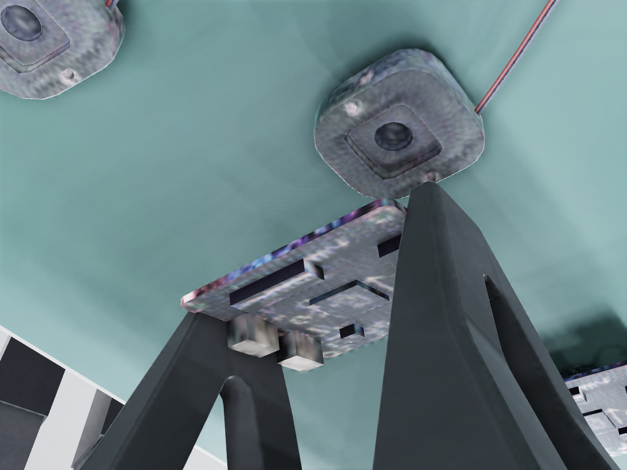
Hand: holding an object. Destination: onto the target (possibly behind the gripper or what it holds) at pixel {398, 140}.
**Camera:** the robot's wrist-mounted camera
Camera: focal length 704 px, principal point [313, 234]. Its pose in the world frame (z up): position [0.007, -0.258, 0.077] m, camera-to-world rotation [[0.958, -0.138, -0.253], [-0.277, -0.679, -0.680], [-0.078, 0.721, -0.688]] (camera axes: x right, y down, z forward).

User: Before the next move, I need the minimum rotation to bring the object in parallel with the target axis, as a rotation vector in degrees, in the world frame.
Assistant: [-16, -7, 0]
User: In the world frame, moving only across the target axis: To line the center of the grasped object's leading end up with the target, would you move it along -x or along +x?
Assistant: +x
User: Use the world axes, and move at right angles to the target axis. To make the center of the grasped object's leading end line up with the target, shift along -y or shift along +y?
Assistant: +y
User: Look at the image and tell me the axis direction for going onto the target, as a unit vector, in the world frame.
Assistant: [0.00, 0.00, -1.00]
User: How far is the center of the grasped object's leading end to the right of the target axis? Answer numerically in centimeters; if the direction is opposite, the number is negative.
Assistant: -0.72
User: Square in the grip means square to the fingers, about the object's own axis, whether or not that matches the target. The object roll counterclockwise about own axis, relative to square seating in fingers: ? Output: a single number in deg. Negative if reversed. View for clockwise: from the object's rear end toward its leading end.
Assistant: +1
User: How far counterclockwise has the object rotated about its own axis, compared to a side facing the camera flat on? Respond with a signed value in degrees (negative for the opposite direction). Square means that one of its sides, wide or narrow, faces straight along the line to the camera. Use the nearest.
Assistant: +31
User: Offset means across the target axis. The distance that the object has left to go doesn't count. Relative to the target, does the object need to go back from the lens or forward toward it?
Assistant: Forward toward the lens, 10.4 mm.
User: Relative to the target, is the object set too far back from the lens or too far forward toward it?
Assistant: Too far back from the lens, 10.4 mm.
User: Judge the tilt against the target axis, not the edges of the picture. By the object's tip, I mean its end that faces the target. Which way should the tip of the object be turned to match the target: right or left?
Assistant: Right
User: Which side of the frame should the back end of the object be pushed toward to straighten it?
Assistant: Left
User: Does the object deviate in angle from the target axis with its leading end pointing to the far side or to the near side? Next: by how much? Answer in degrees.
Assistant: Near side, 14°
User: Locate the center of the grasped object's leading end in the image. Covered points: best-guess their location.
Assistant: [350, 286]
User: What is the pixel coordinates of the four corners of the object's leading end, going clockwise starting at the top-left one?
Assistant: [176, 295], [386, 189], [510, 277], [326, 349]
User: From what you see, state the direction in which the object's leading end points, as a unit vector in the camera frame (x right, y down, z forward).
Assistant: [-0.12, -0.86, 0.50]
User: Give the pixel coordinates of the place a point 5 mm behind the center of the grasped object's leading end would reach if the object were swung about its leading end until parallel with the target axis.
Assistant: [348, 311]
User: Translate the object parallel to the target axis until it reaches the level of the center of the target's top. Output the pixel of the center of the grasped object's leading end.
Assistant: [355, 185]
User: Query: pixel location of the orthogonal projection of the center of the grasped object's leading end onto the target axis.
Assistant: [399, 242]
